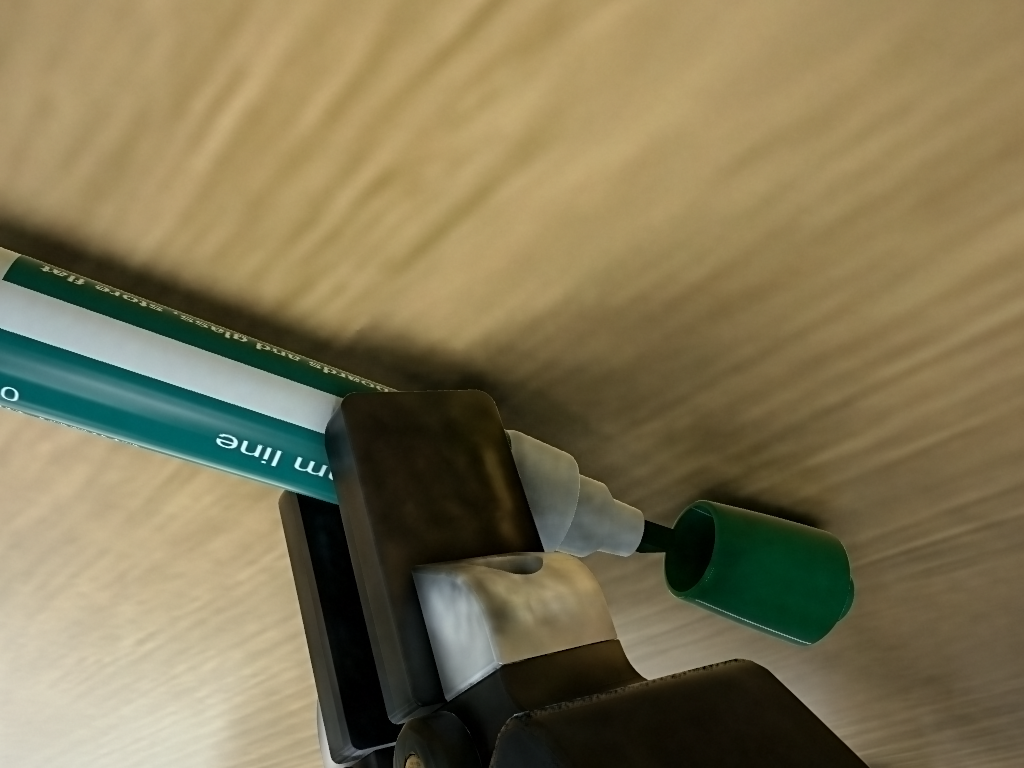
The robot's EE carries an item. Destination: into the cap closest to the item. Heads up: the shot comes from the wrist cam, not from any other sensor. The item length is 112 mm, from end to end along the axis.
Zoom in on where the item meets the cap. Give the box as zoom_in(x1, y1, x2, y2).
zoom_in(560, 360, 890, 690)
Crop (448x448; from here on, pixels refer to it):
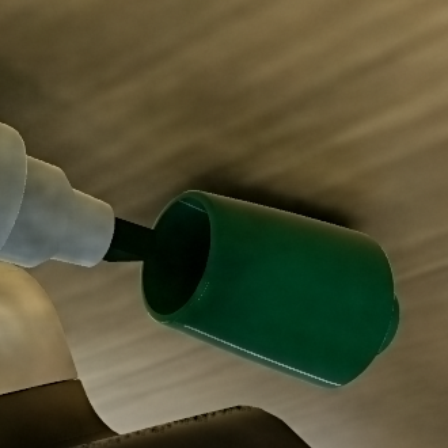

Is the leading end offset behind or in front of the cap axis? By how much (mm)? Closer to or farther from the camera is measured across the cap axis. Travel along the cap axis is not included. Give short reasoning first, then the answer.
Leading end at x=147, y=248, cap at x=175, y=255
Gap along the axis ≈ 5.3 mm
Pushed straight in, it lands at x=188, y=261
Its miss has a component of 13.5 px toward the viewer
Scale that way ≈ 4.59 px/mm
Offset = 13.5 / 4.59 = 2.9 mm
Answer: in front, 2.9 mm

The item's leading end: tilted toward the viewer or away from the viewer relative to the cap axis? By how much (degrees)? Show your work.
Leading end at x=147, y=248
10 mm back along its center line: x=69, y=222
If it were straight, that would be at x=68, y=222
The difference has a component of 1.1 px toward the viewer
At about 3.98 px/mm, that's 1.1 / 3.98 = 0.3 mm
Its back end leans asin(0.3 / 10) = 2° that way, so its leading end points away from the viewer
Answer: away, 2 degrees

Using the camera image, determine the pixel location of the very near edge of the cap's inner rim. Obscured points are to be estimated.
x=206, y=265

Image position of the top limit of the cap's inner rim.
x=192, y=198

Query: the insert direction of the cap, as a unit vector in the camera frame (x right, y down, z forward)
[0.90, 0.33, 0.29]

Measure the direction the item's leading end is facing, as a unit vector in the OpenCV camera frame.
[0.89, 0.33, 0.32]

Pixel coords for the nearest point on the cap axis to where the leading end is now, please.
x=135, y=242
